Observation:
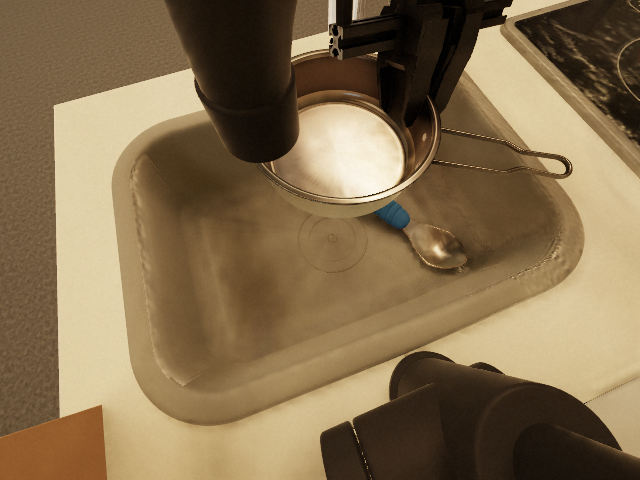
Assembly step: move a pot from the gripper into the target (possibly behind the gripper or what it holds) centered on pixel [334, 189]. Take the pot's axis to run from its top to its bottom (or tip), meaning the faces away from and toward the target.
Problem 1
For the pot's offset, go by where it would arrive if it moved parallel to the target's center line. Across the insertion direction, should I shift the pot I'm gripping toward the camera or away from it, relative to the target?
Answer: I should shift it toward the camera.

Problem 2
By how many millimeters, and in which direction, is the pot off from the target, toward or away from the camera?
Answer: 23.9 mm away from the camera

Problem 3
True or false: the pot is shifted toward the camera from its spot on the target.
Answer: False
